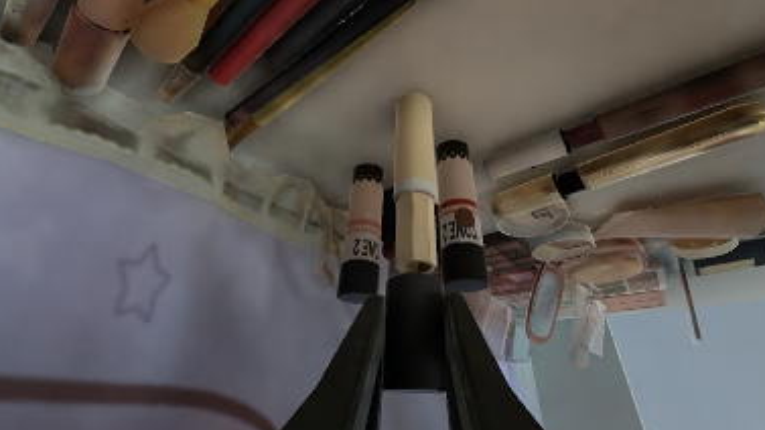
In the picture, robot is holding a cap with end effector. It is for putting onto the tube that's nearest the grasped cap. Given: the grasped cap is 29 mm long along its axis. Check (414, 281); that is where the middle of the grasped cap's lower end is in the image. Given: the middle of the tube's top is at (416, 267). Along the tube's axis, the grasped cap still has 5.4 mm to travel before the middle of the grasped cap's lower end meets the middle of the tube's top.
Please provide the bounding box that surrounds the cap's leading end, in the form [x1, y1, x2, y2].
[386, 271, 443, 290]
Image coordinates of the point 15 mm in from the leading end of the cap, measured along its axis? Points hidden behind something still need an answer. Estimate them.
(415, 333)
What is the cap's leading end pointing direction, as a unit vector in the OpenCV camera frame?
[0.02, -0.79, 0.62]
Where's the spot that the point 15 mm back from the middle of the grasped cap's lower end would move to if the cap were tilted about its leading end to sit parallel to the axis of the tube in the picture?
(415, 333)
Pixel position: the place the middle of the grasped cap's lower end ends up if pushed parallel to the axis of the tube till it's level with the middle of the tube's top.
(414, 265)
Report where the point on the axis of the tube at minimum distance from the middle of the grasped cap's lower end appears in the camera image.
(416, 283)
